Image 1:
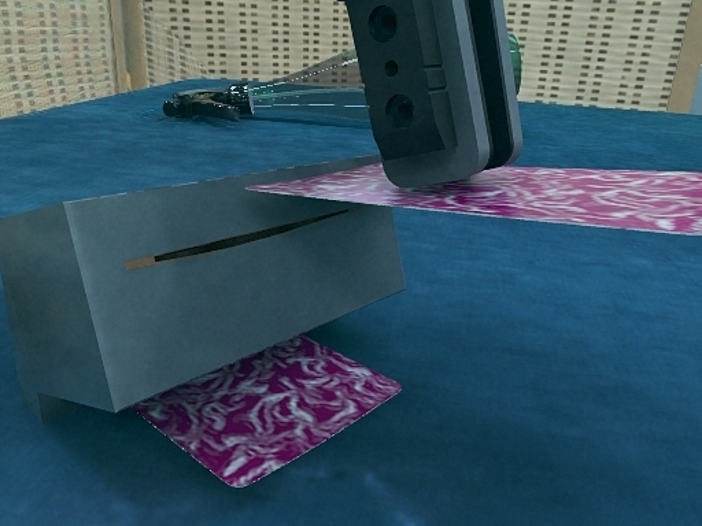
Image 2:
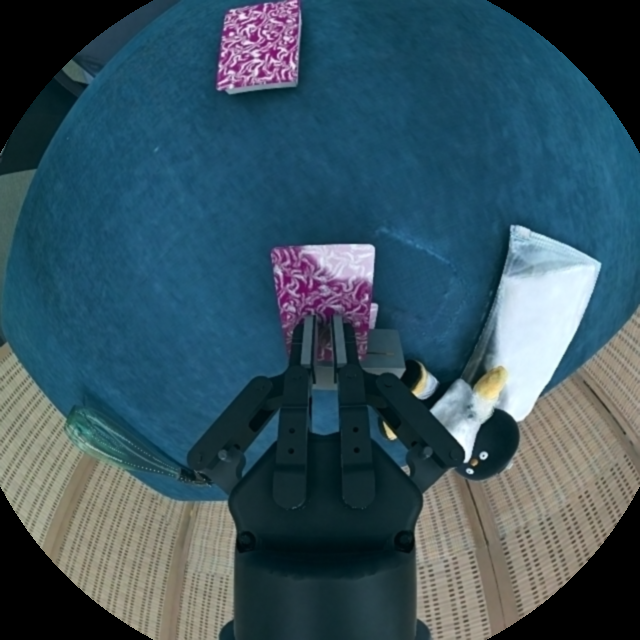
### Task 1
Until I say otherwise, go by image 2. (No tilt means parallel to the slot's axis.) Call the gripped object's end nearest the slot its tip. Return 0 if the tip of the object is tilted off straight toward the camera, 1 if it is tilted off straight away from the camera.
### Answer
0
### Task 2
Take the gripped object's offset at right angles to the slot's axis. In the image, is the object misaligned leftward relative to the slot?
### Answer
Yes
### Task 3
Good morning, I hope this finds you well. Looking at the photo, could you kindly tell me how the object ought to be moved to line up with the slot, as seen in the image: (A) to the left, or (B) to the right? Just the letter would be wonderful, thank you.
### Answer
B
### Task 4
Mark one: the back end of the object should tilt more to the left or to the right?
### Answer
right
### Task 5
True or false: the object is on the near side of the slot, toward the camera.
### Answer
True
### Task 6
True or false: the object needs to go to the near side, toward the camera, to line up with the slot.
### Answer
False
